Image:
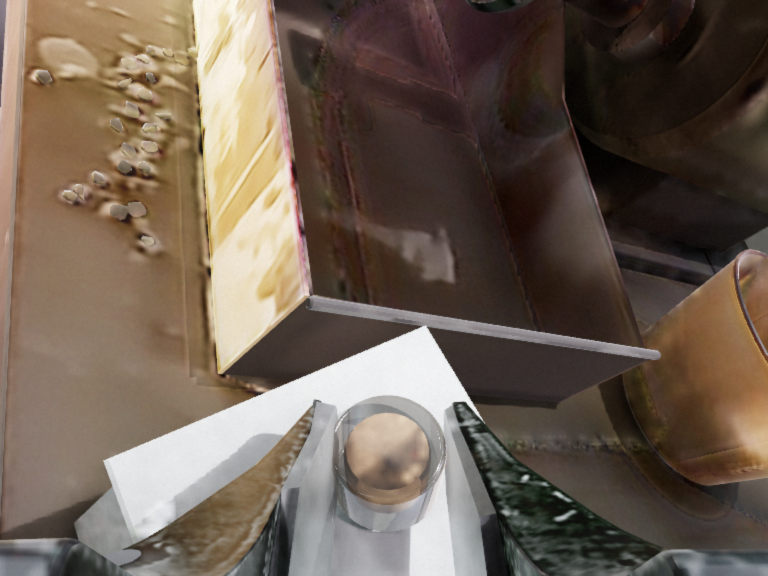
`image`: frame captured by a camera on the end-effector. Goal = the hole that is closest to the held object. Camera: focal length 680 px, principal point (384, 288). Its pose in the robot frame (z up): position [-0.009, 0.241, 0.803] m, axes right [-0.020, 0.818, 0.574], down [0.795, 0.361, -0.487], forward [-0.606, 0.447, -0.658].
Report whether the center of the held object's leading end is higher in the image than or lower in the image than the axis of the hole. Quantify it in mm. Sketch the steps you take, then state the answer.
Leading end at (386, 477), hole at (376, 464)
Gap along the axis ≈ 3.7 mm
Pushed straight in, it lands at (383, 482)
Its miss has a component of 17.3 px toward the bottom of the picture
Scale that way ≈ 4.32 px/mm
Offset = 17.3 / 4.32 = 4.0 mm
Final answer: lower, 4.0 mm
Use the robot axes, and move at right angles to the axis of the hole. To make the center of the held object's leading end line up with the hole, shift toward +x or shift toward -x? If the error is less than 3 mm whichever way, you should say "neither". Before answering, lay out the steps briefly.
Move to the right ≈ -1.7 mm, along [-0.04, 0.91, 0.40]
Move toward the bottom of the picture ≈ -4.0 mm, along [0.99, 0.08, -0.09]
x: -1.7 × -0.04 + -4.0 × 0.99 = -3.9 mm
Final answer: -x
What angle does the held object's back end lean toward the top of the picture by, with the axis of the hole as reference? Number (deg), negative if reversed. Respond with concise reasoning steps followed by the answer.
Leading end at (386, 477)
10 mm back along its center line: (387, 459)
If it were straight, that would be at (396, 465)
The difference has a component of 6.5 px toward the top of the picture
At about 4.64 px/mm, that's 6.5 / 4.64 = 1.4 mm
Its back end leans asin(1.4 / 10) = 8° that way, so its leading end points toward the bottom of the picture
Final answer: 8
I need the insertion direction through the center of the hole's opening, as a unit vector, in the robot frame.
[-0.11, 0.40, -0.91]
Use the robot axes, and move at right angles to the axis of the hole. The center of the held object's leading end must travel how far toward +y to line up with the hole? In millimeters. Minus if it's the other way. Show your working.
Move to the right ≈ -1.7 mm, along [-0.04, 0.91, 0.40]
Move toward the bottom of the picture ≈ -4.0 mm, along [0.99, 0.08, -0.09]
y: -1.7 × 0.91 + -4.0 × 0.08 = -1.9 mm
Final answer: -1.9
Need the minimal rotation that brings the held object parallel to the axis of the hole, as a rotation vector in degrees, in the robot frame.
[-11, 6, 4]
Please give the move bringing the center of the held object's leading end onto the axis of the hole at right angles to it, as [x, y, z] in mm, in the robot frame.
[-3.9, -1.9, -0.4]
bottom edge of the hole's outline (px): (375, 531)
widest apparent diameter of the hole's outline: 130 px
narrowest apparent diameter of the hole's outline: 123 px
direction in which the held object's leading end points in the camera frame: [-0.01, 0.62, 0.78]
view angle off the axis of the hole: 19°
